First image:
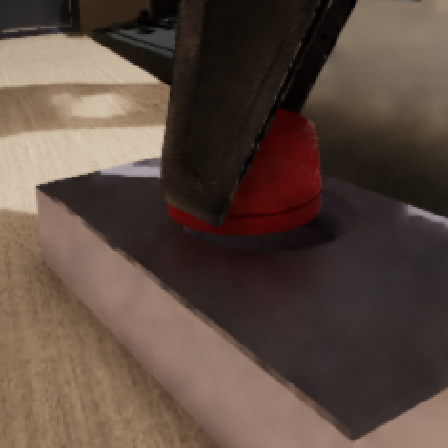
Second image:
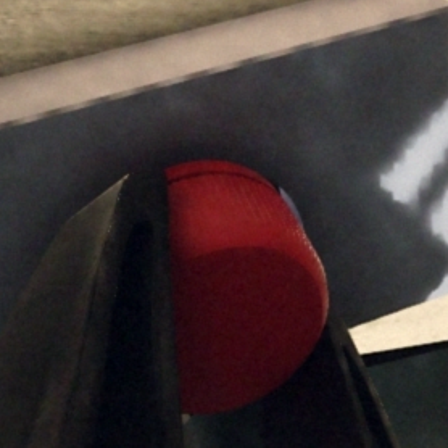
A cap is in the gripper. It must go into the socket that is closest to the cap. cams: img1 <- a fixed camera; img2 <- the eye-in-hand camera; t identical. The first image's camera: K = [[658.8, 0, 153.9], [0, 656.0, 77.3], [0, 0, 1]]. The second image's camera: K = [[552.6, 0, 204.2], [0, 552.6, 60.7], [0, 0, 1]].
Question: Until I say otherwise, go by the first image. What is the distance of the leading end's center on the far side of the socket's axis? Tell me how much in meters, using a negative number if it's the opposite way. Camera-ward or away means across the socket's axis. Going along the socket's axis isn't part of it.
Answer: -0.004
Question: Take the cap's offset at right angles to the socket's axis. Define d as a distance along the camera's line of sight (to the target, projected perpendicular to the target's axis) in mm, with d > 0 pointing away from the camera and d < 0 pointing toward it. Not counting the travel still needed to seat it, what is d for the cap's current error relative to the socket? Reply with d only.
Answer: -4
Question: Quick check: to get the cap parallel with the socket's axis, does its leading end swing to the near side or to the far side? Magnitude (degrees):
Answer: 0 degrees
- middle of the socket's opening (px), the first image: (265, 212)
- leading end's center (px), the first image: (242, 203)
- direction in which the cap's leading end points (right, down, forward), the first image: [0.07, 0.98, 0.19]
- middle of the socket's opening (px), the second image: (200, 264)
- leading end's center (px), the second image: (196, 249)
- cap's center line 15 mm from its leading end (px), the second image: (222, 322)
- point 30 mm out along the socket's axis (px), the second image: (261, 436)
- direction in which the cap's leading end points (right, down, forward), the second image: [-0.24, -0.31, 0.92]
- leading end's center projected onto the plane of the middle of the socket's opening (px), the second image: (191, 235)
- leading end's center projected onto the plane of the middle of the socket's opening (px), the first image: (243, 220)
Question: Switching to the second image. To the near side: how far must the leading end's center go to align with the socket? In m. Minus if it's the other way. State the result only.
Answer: -0.006
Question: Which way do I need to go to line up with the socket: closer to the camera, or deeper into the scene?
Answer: Deeper into the scene.
